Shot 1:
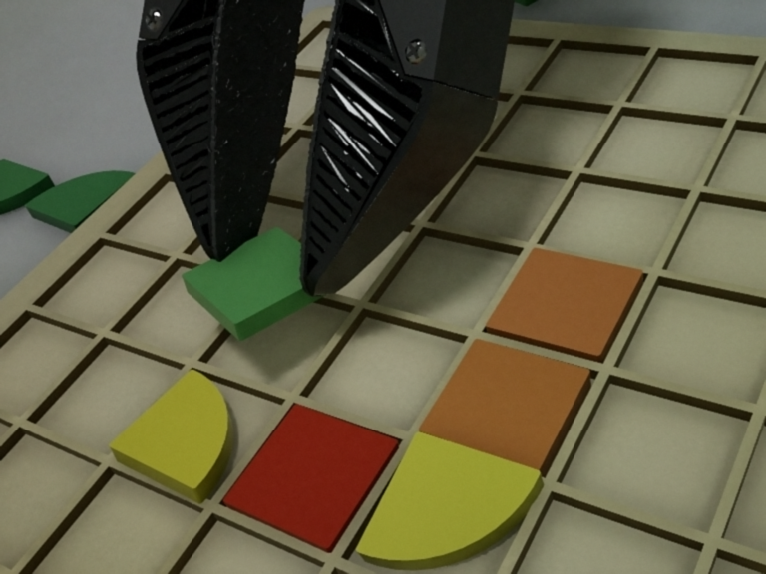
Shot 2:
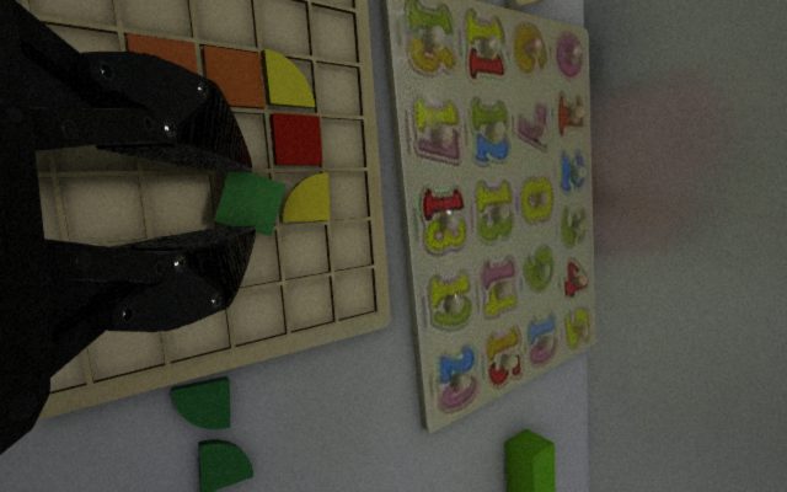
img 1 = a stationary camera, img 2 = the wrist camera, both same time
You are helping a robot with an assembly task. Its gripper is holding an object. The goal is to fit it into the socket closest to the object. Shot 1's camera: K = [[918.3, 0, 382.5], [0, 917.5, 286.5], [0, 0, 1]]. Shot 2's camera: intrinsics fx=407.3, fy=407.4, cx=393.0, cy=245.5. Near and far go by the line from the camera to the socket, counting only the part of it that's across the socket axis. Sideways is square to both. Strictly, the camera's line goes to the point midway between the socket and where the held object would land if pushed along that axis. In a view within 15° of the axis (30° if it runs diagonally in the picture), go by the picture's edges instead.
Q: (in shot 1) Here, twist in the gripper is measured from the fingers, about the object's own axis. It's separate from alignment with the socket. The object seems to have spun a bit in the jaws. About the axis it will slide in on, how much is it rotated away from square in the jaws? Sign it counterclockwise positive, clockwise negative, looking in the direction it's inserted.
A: -18°

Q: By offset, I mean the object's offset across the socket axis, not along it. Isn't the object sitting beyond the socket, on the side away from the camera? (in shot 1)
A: Yes

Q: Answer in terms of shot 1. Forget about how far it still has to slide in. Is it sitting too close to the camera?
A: No

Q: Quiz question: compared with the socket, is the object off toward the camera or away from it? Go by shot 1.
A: Away from it

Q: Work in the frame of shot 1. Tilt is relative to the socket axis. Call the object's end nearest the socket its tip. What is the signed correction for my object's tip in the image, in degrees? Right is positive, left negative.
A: 7°

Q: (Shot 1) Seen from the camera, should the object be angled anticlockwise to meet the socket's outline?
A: Yes

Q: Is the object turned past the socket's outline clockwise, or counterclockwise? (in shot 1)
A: clockwise

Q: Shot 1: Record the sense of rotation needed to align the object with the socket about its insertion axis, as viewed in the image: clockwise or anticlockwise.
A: anticlockwise

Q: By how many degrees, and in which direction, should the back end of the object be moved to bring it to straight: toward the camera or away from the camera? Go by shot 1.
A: 5°, toward the camera

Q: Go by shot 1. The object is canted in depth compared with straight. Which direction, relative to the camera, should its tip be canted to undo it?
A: Away from the camera

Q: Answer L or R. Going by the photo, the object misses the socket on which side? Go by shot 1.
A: R

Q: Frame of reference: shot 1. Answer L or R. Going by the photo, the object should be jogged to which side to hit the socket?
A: L

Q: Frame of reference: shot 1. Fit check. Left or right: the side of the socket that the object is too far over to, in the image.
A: Right
